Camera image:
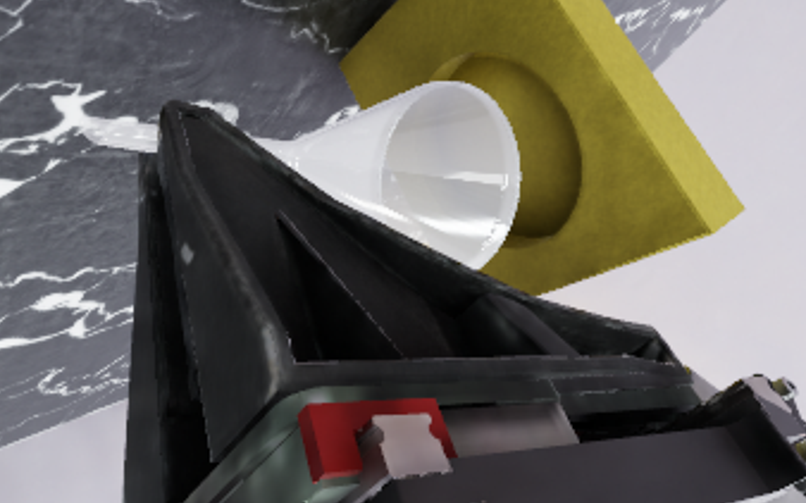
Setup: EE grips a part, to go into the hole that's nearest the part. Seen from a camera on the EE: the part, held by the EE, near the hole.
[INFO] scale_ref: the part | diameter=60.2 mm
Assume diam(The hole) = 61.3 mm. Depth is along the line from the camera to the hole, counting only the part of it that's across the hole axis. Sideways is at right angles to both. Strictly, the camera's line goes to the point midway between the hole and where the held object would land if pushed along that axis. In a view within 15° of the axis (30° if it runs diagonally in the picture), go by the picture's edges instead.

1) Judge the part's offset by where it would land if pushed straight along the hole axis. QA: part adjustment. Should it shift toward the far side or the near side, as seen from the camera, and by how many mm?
Near side, 11.5 mm
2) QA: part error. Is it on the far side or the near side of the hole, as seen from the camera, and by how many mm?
Far side, 11.5 mm
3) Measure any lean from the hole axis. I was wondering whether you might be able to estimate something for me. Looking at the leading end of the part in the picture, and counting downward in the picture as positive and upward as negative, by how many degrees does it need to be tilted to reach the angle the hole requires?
-19.4°
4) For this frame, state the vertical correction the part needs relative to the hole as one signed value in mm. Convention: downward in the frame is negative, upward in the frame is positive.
+3.1 mm
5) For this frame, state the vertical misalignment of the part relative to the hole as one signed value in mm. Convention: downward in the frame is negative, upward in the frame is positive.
-3.1 mm
